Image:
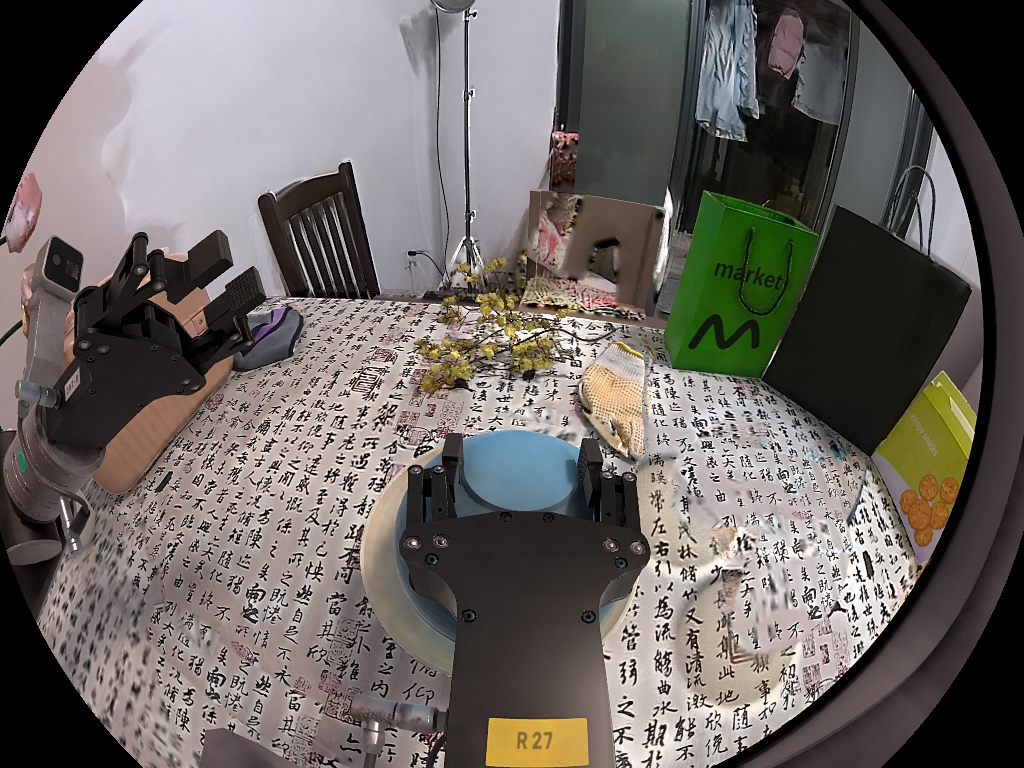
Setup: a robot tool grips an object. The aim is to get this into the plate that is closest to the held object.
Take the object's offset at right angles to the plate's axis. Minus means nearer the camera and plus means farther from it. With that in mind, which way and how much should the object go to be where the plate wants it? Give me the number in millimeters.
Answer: +10 mm
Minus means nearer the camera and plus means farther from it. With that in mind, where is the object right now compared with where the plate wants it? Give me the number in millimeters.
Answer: -10 mm
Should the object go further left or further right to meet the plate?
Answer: left
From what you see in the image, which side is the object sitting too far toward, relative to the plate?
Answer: The right
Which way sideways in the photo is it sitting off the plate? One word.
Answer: right
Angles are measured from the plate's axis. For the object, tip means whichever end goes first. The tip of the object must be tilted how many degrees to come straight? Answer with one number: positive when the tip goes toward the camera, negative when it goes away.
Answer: -11°
